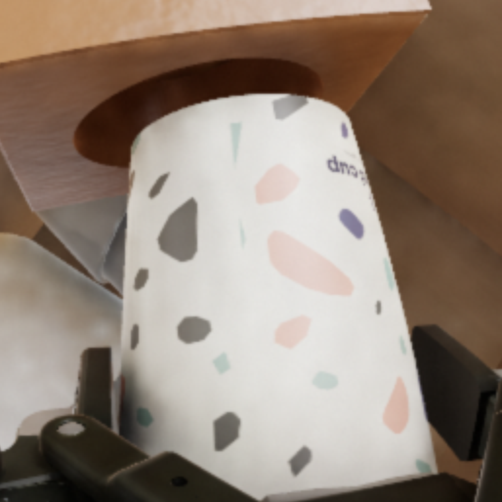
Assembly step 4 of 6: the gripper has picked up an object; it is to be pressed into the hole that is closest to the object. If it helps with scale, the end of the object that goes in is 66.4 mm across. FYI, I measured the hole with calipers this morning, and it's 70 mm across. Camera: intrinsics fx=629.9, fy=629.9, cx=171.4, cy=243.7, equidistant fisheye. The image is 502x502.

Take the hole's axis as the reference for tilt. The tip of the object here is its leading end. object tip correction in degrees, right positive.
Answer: -7.1
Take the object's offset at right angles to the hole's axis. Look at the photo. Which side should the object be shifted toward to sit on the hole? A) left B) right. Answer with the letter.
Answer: A
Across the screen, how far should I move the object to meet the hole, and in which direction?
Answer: 9.6 mm to the left
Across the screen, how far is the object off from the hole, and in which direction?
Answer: 9.6 mm to the right
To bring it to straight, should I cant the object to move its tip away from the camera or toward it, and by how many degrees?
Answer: Tip toward the camera, 3.4°
